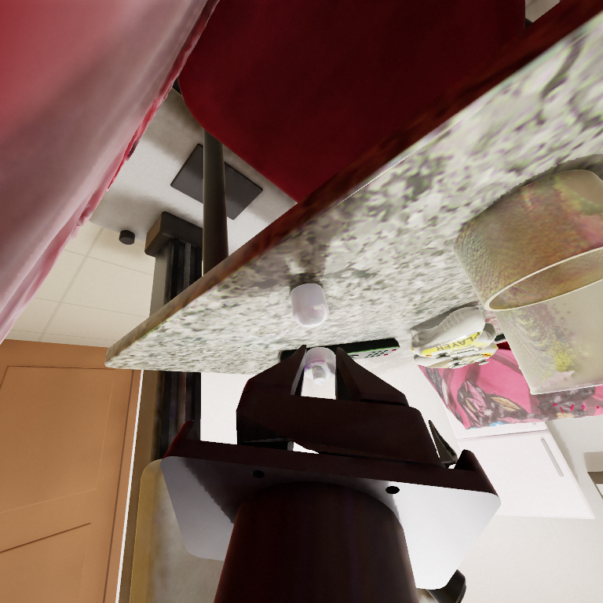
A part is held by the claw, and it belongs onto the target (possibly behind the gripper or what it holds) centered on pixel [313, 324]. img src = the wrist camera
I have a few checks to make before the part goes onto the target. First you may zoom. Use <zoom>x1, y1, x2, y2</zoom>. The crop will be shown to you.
<zoom>270, 300, 390, 420</zoom>
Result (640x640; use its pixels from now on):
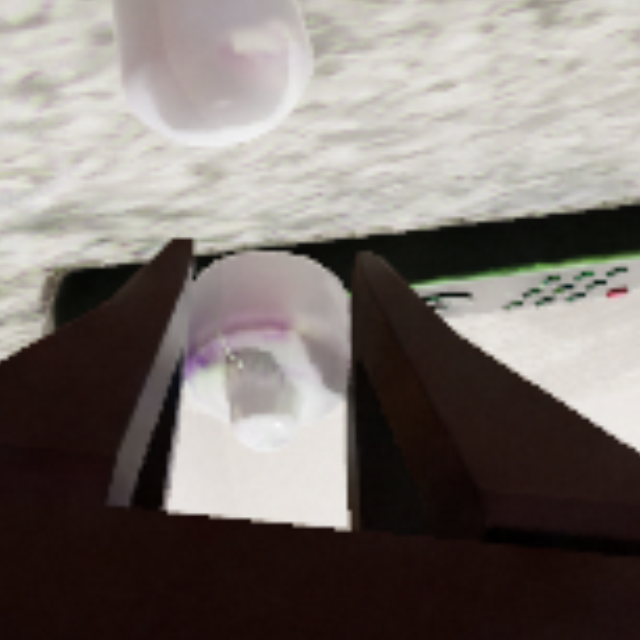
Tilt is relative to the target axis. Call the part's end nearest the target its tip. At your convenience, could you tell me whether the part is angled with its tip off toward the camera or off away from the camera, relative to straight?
Away
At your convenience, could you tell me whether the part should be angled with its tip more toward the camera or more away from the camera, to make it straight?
Toward
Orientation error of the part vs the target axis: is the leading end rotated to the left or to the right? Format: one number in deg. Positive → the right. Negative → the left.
10
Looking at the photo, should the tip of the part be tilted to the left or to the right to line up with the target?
To the left.
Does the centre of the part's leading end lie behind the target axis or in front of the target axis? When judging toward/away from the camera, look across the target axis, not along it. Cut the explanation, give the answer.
In front
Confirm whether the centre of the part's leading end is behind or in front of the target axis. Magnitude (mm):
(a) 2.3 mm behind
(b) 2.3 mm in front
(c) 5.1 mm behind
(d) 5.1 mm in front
d
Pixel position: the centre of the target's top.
(228, 130)
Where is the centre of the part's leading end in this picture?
(268, 304)
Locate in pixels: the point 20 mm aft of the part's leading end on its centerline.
(264, 428)
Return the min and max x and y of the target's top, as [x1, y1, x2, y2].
[173, 107, 284, 151]
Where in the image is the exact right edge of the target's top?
(285, 118)
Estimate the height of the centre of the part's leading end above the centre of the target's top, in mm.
28.0 mm
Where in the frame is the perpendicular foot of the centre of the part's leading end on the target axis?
(266, 313)
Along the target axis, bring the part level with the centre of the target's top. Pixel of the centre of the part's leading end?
(229, 117)
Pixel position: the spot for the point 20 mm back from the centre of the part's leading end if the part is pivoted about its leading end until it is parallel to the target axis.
(299, 454)
